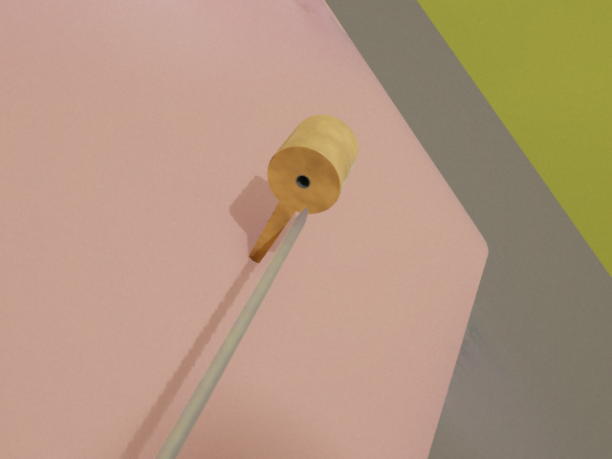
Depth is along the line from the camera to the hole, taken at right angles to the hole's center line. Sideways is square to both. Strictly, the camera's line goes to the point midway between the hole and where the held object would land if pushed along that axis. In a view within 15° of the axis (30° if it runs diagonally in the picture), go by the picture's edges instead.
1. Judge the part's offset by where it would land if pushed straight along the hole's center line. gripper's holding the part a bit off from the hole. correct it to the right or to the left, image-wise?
to the left
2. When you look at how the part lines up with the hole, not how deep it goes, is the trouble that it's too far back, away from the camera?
Yes
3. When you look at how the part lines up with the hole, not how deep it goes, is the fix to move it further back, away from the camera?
No
